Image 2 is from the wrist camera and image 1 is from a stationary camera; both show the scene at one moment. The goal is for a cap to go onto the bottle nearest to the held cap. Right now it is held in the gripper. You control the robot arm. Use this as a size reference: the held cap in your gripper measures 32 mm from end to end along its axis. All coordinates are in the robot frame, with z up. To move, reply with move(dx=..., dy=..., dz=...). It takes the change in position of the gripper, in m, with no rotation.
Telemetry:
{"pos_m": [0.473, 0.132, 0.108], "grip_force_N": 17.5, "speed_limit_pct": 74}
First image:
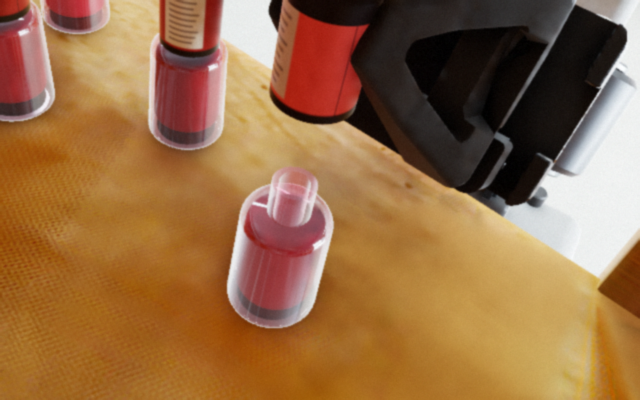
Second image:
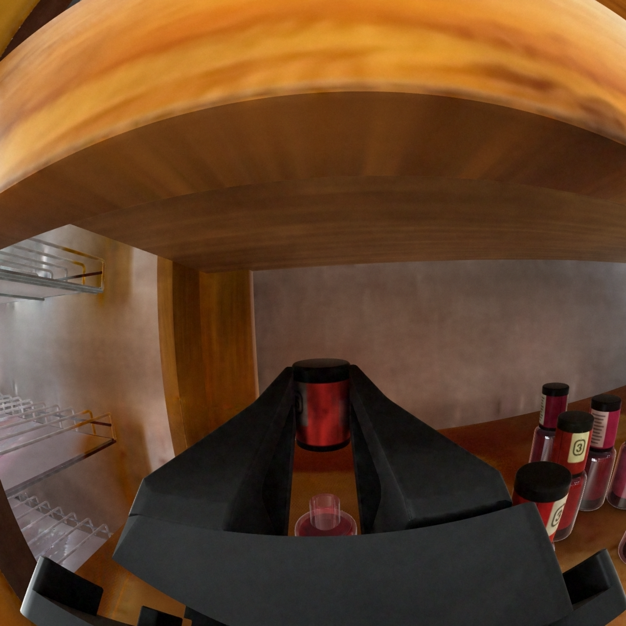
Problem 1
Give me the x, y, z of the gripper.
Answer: [0.473, 0.132, 0.108]
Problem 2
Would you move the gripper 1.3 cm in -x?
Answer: move(dx=-0.013, dy=0.000, dz=0.000)
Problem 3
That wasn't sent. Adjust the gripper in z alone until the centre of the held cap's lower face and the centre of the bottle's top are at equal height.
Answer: move(dx=0.000, dy=0.000, dz=-0.030)
